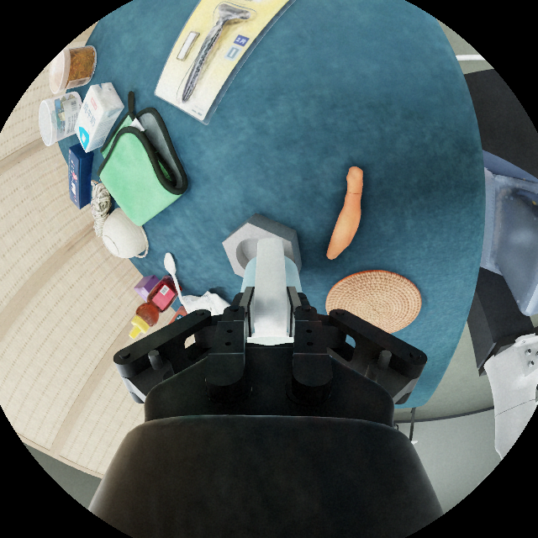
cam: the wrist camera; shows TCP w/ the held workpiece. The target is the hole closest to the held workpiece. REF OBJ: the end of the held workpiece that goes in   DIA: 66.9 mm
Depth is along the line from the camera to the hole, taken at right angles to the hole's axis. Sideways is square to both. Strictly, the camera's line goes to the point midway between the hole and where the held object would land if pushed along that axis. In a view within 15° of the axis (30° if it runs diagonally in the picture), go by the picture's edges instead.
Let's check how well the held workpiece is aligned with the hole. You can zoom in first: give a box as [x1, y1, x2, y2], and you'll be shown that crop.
[170, 180, 350, 360]
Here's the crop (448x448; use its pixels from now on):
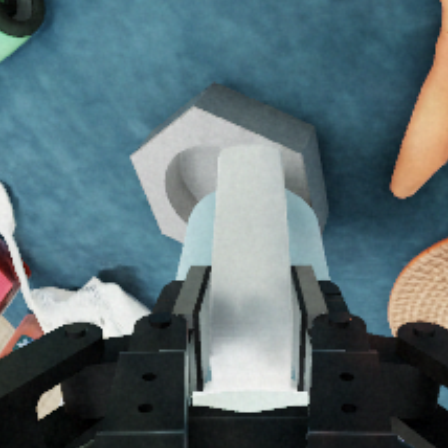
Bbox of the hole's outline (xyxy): [164, 145, 284, 246]
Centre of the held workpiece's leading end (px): [252, 227]

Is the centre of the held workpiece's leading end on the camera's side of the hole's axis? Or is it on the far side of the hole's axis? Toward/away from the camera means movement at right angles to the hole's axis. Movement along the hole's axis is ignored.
Camera's side

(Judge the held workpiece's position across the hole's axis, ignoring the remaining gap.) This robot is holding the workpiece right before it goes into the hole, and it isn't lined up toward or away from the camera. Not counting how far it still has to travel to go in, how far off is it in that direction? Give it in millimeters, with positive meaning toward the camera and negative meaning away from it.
+8.3 mm
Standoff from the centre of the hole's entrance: 15.4 mm
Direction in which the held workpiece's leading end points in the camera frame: [0.01, -0.73, 0.68]

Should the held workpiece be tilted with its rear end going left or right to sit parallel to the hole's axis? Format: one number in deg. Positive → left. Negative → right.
19

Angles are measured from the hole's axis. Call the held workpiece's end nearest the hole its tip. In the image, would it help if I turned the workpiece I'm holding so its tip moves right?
Yes
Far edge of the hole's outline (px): [204, 237]
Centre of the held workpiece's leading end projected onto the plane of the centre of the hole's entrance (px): [262, 208]
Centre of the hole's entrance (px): [222, 199]
